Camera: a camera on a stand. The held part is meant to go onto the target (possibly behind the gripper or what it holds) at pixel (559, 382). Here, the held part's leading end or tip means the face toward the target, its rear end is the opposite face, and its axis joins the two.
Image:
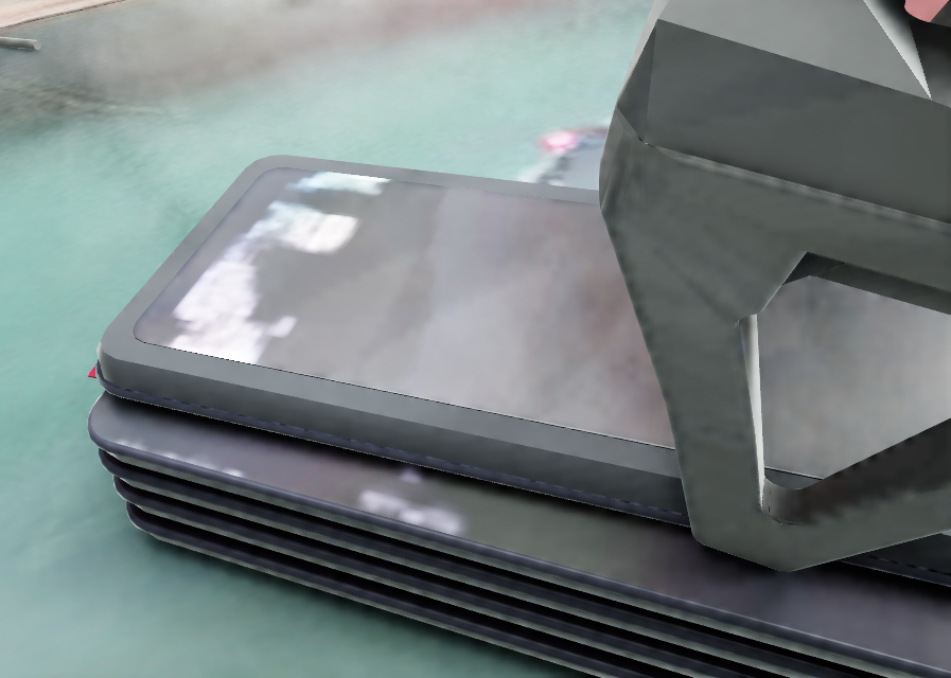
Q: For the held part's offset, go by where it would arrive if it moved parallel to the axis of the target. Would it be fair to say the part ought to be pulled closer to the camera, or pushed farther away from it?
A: pulled
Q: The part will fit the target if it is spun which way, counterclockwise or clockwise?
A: clockwise
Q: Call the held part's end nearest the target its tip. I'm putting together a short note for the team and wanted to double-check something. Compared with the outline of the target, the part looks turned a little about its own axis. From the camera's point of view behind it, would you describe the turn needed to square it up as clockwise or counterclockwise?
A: Clockwise
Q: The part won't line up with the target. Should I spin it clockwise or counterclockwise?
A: Spin it 2° clockwise.
